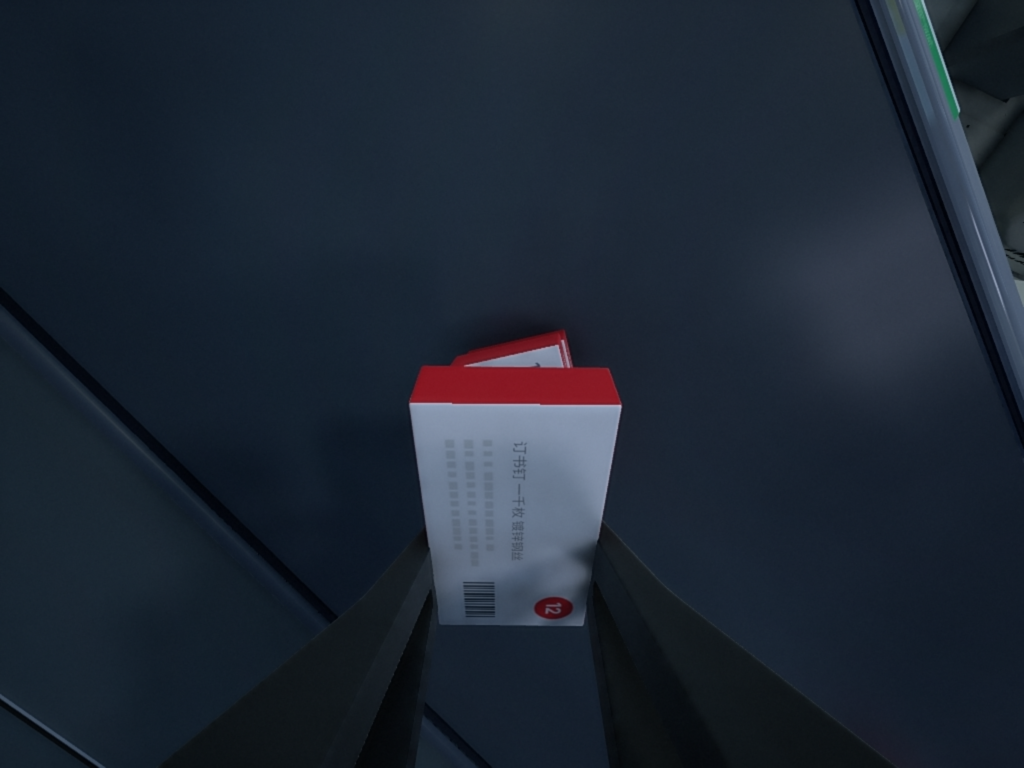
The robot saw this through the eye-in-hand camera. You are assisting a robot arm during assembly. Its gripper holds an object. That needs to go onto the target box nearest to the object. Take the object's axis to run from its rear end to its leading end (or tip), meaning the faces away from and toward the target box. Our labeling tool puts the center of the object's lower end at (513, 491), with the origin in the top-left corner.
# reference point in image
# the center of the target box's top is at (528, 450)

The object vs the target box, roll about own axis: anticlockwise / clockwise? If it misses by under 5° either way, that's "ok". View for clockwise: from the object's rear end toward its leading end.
clockwise
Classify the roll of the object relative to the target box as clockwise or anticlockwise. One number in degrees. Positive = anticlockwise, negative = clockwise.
-16.5
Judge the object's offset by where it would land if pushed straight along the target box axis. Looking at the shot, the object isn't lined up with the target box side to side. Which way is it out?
Left
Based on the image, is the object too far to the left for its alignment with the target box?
Yes
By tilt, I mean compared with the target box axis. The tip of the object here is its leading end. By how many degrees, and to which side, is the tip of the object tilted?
7.9° to the left
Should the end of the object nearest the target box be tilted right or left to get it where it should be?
right
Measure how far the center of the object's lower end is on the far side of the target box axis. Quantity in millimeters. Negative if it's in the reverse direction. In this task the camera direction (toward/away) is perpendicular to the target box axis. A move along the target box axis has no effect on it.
-14
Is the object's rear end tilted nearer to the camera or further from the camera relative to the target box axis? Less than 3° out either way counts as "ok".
further
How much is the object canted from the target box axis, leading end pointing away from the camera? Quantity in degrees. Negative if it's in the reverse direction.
-9.4
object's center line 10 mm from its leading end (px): (513, 525)
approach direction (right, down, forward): [0.12, -0.37, 0.92]
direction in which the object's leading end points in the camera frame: [0.00, -0.53, 0.85]
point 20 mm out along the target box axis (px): (522, 485)
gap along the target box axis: 42 mm
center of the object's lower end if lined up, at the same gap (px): (513, 539)
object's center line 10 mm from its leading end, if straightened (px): (507, 519)
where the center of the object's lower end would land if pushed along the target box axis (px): (528, 412)
